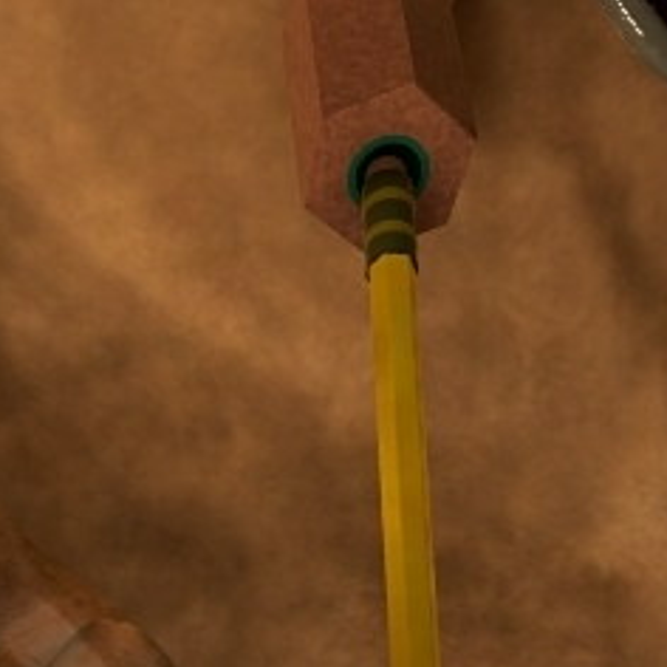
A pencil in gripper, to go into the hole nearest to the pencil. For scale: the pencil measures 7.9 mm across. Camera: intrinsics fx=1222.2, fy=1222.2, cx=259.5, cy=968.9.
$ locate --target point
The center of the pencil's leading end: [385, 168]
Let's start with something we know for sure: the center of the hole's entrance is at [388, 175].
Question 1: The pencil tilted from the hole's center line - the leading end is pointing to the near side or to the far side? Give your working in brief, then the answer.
If it were straight, the pencil would be seen about 38° from end-on
It's seen about 47° from end-on
Its back end leans 47 - 38 = 9° to the far side, so its leading end points to the near side
So: near side

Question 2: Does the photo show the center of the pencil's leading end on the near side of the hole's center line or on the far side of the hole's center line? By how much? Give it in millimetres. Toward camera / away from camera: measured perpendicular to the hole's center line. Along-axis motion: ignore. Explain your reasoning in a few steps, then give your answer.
Leading end at [385, 168], hole at [388, 175]
Gap along the axis ≈ 0.4 mm
Pushed straight in, it lands at [385, 166]
Its miss has a component of 9.5 px to the near side
Scale that way ≈ 6.04 px/mm
Offset = 9.5 / 6.04 = 1.6 mm
So: near side, 1.6 mm

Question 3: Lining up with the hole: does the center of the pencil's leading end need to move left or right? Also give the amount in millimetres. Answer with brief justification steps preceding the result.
Leading end at [385, 168], hole at [388, 175]
Gap along the axis ≈ 0.4 mm
Pushed straight in, it lands at [385, 166]
Its miss has a component of 1.4 px left
Scale that way ≈ 6.75 px/mm
Offset = 1.4 / 6.75 = 0.2 mm
So: right, 0.2 mm

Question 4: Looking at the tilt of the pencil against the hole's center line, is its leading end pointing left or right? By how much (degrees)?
right, 5 deg

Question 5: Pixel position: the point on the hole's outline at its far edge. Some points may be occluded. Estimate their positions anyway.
[393, 205]

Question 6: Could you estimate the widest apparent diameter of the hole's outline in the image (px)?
71 px

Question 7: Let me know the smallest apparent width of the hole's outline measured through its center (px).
60 px

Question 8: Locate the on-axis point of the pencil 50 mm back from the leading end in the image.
[403, 467]

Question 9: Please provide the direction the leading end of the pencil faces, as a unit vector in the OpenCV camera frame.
[-0.03, -0.98, 0.18]

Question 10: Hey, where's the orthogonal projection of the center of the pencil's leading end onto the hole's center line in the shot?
[388, 177]

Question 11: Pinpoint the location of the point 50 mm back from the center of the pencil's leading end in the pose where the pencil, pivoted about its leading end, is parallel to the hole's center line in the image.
[427, 428]
